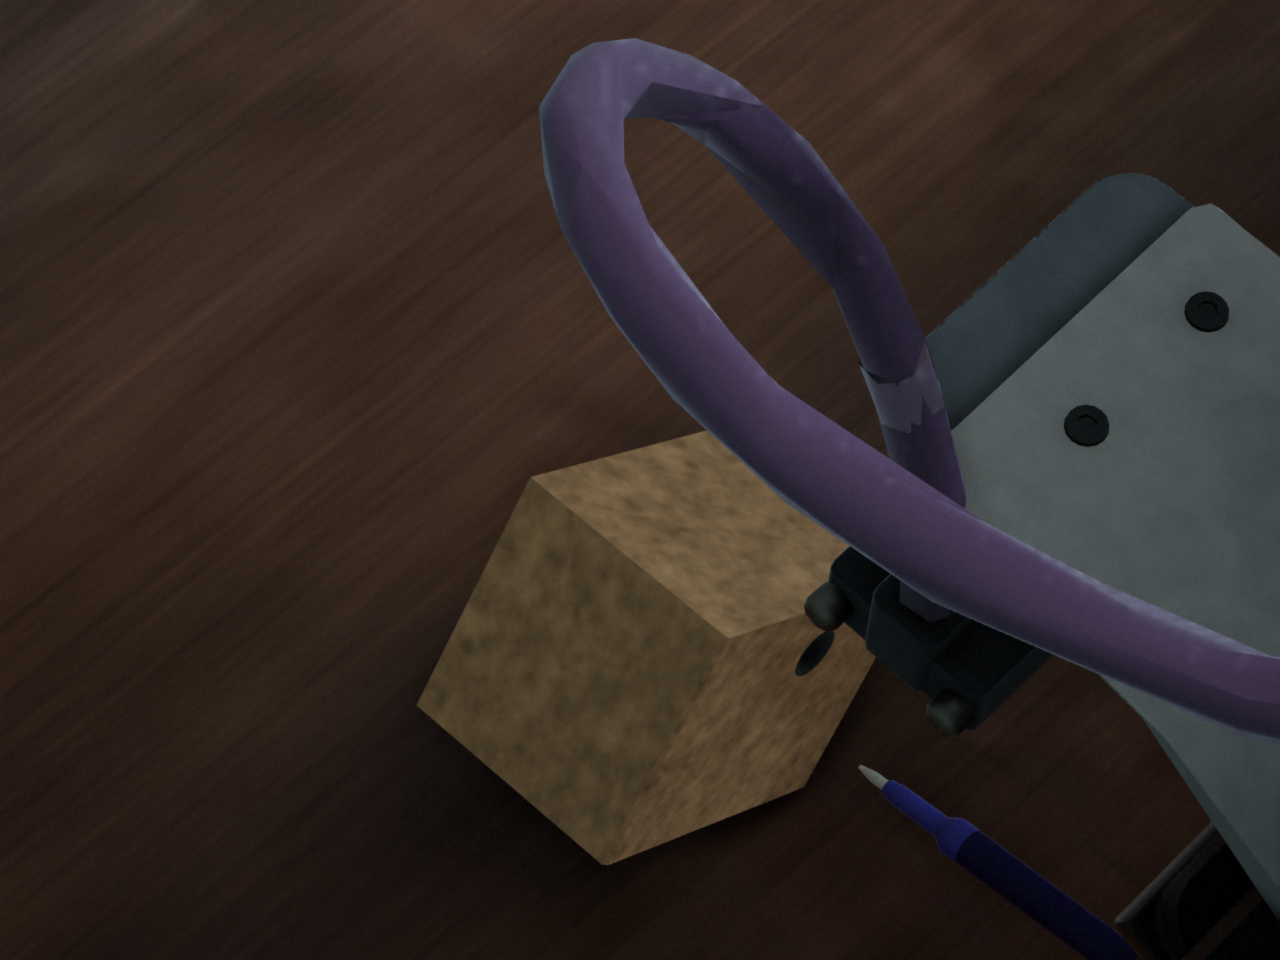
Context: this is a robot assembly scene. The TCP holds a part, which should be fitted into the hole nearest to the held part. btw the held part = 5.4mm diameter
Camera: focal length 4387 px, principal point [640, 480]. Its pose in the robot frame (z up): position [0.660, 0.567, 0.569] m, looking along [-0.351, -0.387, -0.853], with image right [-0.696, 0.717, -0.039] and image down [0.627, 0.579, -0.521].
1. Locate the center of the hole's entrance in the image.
[815, 653]
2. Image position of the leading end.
[859, 766]
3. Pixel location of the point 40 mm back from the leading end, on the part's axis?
[1082, 931]
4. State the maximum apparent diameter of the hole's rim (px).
52 px
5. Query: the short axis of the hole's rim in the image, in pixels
17 px
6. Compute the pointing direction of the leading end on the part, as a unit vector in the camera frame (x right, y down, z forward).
[-0.71, -0.51, 0.49]
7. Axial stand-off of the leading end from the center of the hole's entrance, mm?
17 mm
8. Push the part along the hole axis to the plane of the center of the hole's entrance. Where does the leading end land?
[768, 691]
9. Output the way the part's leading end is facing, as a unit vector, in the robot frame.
[0.00, -0.99, -0.13]
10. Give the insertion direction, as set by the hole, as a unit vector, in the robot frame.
[0.00, -1.00, 0.00]
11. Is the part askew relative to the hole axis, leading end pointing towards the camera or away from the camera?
away
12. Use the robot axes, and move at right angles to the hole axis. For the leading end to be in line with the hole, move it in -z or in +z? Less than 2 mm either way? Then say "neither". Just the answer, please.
neither
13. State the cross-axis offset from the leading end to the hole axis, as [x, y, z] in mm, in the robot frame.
[-9.4, 0.0, -1.5]
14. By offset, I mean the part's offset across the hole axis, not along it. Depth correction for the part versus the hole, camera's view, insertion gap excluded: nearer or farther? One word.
farther
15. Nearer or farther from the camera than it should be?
nearer
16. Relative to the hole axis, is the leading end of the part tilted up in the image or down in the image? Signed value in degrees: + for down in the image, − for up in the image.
2.7
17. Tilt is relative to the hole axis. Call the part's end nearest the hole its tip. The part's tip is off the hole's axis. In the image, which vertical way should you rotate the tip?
Up
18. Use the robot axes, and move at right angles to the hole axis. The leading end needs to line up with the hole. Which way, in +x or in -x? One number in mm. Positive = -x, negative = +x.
9
